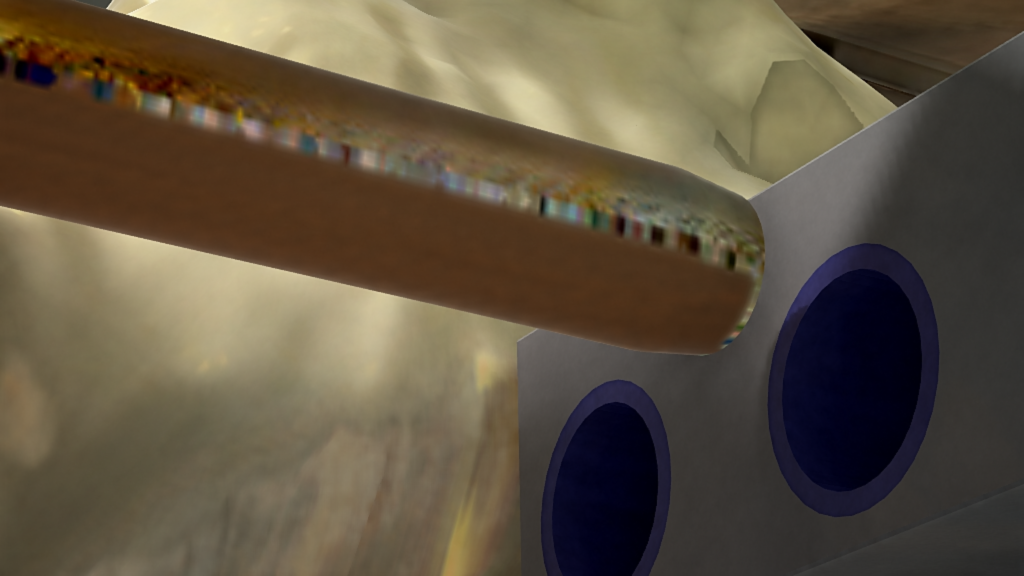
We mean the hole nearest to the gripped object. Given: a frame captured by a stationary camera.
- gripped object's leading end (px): (722, 277)
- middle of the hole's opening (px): (849, 381)
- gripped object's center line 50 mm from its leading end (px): (430, 206)
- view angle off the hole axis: 54°
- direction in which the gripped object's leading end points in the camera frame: [0.84, 0.19, 0.51]
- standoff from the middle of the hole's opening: 15.5 mm
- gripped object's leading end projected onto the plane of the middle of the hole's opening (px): (808, 295)
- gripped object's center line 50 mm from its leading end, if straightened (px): (420, 215)

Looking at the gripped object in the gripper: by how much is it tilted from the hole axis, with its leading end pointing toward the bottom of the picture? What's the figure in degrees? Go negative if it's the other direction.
2

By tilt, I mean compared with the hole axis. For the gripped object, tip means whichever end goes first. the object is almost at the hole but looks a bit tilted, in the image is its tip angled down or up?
its tip is angled down.

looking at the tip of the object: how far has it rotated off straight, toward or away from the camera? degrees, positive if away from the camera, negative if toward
+3°

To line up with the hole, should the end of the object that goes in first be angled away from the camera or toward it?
toward

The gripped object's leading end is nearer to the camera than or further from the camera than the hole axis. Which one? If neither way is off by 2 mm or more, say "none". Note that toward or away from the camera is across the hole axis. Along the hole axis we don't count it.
further

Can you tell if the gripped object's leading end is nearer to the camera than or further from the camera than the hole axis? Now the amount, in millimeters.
further, 14.2 mm
